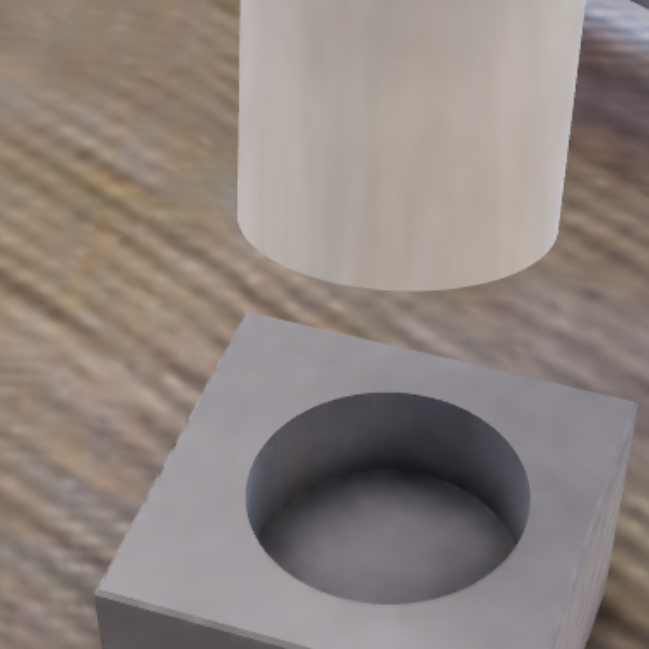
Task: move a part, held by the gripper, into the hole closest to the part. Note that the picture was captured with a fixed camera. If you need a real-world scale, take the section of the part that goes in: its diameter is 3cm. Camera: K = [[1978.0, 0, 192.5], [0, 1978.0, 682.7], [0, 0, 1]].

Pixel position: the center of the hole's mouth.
[387, 493]

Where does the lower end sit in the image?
[396, 218]

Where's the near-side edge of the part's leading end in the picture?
[395, 291]

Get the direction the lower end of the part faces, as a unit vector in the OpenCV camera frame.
[0.00, 0.79, 0.62]

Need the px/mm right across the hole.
9.2

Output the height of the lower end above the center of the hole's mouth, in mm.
38.3

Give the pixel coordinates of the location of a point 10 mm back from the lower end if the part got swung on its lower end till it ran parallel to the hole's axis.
[400, 131]

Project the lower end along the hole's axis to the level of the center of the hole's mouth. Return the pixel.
[386, 491]

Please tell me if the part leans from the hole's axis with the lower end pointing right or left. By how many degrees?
1.7 degrees left

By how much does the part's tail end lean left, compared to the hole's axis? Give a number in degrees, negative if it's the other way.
-1.7

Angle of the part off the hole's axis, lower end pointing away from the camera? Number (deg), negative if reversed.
-15.7

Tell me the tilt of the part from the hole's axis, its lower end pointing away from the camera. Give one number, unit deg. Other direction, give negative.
-15.7
